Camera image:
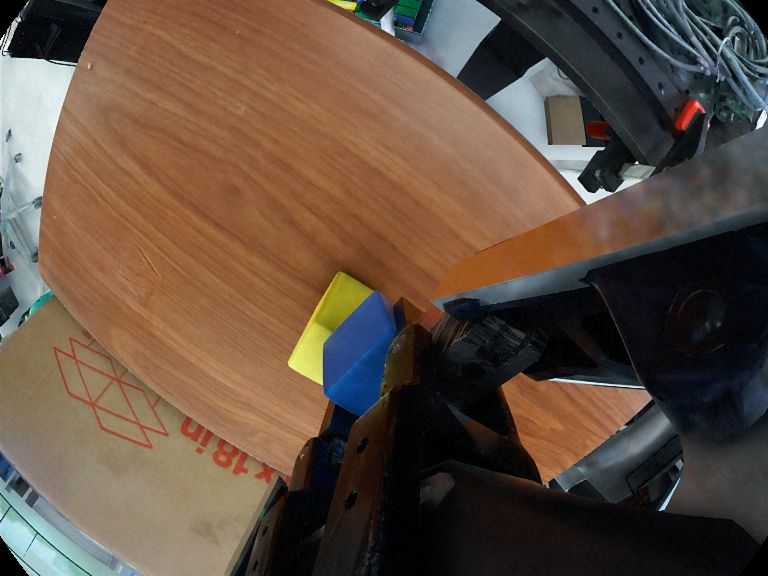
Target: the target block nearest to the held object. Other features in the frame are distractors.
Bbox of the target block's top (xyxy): [285, 320, 374, 397]
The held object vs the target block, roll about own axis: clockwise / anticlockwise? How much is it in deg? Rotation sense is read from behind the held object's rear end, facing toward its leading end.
13 degrees clockwise
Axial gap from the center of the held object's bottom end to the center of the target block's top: 4.4 mm
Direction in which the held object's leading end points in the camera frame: [-0.17, -0.36, 0.92]
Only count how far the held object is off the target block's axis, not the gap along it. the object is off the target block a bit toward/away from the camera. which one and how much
toward, 20.4 mm
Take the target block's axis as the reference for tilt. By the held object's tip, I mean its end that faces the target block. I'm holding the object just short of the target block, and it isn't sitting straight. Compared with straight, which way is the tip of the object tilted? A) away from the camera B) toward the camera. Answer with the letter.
A
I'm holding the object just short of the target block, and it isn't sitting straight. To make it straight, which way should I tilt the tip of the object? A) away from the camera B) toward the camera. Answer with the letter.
B
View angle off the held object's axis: 32 degrees
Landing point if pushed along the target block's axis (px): [377, 333]
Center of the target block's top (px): [328, 362]
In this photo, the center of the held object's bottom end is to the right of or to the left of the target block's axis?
Right
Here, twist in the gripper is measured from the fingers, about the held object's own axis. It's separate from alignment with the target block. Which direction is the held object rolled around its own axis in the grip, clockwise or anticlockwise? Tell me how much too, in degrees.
8 degrees clockwise
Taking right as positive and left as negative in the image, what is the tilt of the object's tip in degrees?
-12°
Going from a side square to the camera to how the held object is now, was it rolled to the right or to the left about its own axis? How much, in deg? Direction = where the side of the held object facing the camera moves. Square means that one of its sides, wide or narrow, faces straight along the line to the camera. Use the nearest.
32 degrees left
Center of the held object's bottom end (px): [376, 339]
